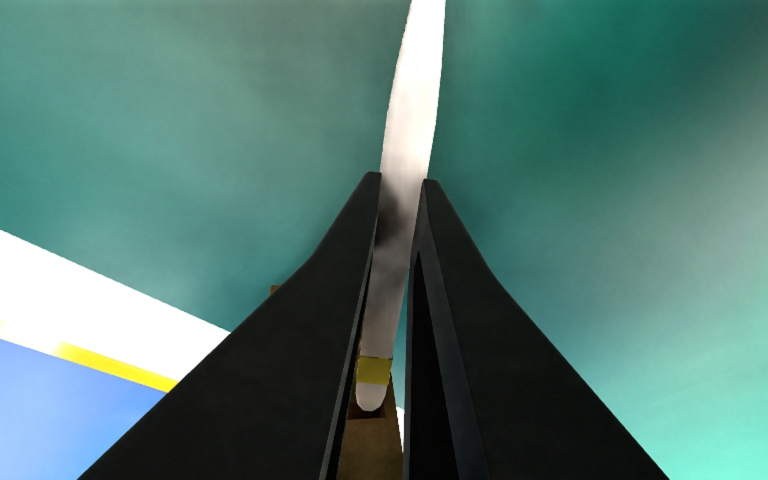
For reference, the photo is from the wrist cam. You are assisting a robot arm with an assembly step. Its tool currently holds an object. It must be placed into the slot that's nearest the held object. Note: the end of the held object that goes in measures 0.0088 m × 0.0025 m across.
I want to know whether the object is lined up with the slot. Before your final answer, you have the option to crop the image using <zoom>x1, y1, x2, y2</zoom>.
<zoom>300, 310, 430, 440</zoom>
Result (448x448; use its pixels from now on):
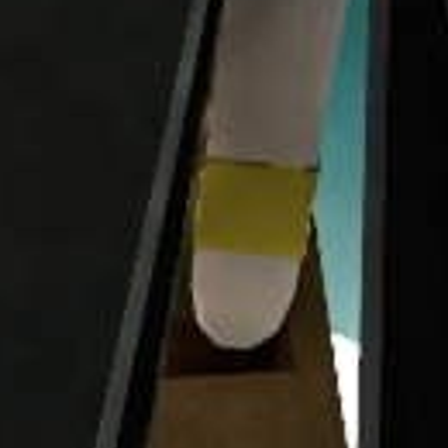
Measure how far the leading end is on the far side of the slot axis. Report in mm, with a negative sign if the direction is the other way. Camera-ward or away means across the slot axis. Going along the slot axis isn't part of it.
+0.2
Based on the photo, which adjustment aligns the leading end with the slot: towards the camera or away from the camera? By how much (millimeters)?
towards, 0.2 mm
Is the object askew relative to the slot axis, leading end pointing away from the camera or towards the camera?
towards
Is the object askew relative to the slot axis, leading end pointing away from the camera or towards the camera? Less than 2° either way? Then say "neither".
towards
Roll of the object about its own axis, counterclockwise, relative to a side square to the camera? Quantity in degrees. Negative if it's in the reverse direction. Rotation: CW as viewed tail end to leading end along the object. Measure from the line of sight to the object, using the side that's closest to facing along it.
+4
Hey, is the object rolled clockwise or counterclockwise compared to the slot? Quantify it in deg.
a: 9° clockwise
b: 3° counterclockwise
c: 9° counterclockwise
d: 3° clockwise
a
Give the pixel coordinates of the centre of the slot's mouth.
x=223, y=346
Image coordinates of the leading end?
x=235, y=337
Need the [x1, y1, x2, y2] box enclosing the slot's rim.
[154, 315, 293, 378]
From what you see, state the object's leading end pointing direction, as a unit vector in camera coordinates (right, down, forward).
[-0.11, 0.90, 0.42]
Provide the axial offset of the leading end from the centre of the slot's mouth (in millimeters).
1.5 mm
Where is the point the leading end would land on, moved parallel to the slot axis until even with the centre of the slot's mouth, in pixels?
x=233, y=346
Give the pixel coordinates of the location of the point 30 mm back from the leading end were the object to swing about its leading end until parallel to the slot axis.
x=279, y=118
